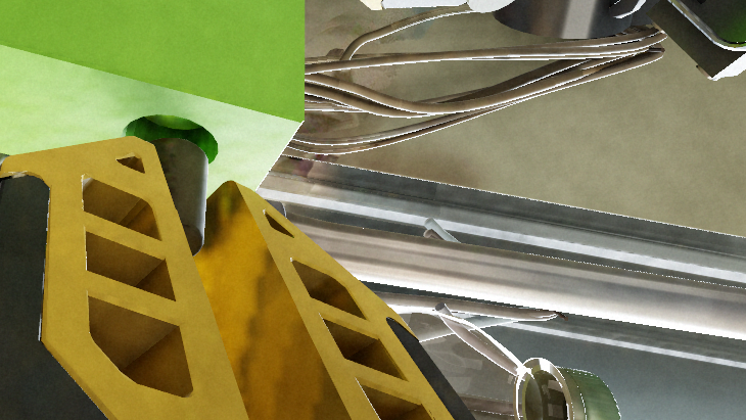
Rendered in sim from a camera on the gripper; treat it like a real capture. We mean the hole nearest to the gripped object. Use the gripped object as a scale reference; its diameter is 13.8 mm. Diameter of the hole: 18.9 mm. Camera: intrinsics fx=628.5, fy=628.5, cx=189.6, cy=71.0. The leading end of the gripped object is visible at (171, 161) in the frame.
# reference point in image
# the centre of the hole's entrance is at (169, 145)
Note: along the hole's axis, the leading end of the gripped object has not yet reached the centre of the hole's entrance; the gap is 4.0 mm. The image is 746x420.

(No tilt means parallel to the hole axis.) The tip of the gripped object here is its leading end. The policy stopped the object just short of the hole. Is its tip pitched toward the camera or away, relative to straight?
Its tip is pitched away from the camera.

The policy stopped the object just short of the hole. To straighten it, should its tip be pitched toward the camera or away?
Its tip should be pitched toward the camera.

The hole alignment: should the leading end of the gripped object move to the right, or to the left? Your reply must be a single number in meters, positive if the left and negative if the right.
0.0009
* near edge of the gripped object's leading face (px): (175, 136)
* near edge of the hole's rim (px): (174, 115)
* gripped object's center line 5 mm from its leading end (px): (170, 182)
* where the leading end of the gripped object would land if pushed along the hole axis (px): (174, 144)
